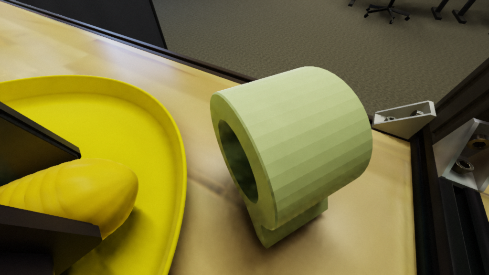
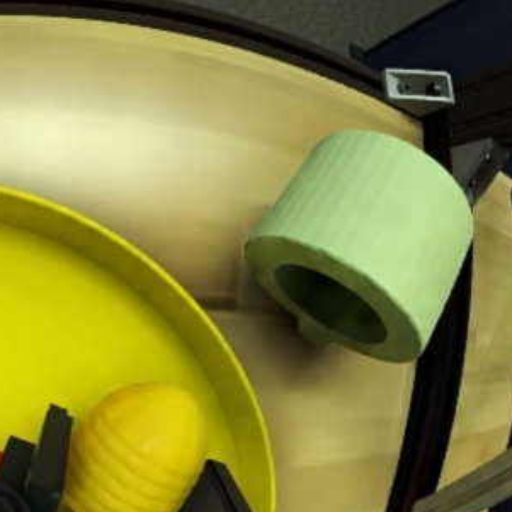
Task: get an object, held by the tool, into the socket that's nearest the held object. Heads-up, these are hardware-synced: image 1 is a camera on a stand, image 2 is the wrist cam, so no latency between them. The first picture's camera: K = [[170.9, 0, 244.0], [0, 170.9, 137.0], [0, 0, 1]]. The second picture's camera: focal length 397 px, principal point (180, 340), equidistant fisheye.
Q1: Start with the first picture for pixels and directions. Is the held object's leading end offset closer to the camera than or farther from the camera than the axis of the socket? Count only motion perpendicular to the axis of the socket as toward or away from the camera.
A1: farther

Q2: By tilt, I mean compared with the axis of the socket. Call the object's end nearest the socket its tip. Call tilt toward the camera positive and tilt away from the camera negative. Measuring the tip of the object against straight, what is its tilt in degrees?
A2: +7°

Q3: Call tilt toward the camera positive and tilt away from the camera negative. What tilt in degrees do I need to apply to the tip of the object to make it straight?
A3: -7°

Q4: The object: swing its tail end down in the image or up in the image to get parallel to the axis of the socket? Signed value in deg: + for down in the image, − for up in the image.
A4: -7

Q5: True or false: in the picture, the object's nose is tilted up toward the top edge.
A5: True
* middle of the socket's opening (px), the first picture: (235, 161)
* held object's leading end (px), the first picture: (134, 175)
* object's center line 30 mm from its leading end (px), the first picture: (66, 210)
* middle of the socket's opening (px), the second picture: (329, 306)
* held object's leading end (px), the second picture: (186, 389)
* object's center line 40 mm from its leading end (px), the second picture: (110, 489)
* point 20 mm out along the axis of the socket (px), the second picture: (294, 362)
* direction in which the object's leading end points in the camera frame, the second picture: [0.58, -0.81, -0.11]
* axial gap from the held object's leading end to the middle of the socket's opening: 44 mm
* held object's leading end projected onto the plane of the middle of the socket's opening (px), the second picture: (271, 265)
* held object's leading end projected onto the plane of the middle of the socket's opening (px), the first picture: (220, 141)
